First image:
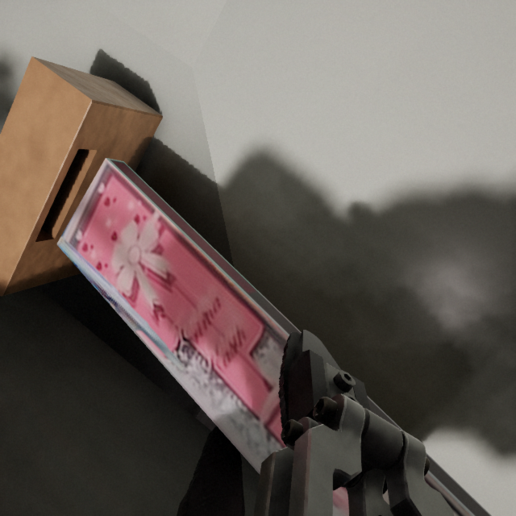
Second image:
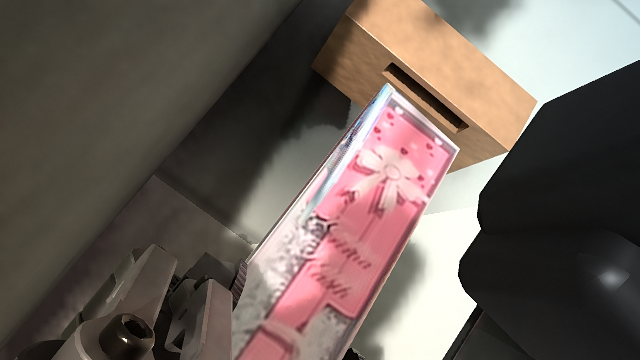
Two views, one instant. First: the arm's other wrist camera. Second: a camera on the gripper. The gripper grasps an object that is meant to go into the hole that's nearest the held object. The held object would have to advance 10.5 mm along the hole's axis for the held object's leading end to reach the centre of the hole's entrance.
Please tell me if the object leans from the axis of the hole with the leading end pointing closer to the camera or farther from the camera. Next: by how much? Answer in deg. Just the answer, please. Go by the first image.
farther, 7.8°
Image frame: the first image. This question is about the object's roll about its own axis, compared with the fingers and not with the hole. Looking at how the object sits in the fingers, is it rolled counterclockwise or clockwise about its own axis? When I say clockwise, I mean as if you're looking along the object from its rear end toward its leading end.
clockwise
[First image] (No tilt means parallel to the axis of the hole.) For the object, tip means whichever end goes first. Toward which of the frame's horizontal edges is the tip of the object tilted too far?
Toward the top edge
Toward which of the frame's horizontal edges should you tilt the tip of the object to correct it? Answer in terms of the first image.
Toward the bottom edge
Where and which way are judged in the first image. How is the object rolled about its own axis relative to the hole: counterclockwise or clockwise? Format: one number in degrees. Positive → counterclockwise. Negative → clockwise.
-1.0
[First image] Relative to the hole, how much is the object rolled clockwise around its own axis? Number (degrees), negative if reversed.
1.0
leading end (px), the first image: [89, 203]
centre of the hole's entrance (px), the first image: [65, 196]
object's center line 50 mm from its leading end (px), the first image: [158, 275]
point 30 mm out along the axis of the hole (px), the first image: [114, 234]
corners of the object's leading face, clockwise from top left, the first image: [105, 156], [123, 160], [75, 243], [55, 244]
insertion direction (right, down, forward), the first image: [-0.79, -0.59, 0.17]
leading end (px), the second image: [417, 120]
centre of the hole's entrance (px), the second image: [424, 99]
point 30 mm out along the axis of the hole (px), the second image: [395, 144]
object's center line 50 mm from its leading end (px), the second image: [370, 191]
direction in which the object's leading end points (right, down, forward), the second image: [0.53, -0.69, 0.49]
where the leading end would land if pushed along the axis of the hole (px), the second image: [427, 105]
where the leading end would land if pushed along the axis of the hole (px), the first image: [72, 190]
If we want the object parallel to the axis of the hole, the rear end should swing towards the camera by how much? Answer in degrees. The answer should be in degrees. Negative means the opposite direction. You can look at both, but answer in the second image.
-10.6
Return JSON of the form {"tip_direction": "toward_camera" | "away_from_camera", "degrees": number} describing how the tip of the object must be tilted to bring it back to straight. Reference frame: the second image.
{"tip_direction": "toward_camera", "degrees": 10.6}
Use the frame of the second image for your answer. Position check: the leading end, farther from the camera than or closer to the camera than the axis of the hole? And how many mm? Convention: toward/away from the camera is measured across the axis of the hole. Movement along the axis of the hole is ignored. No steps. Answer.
farther, 3 mm
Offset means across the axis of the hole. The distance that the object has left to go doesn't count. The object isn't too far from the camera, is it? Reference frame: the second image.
Yes, it is.
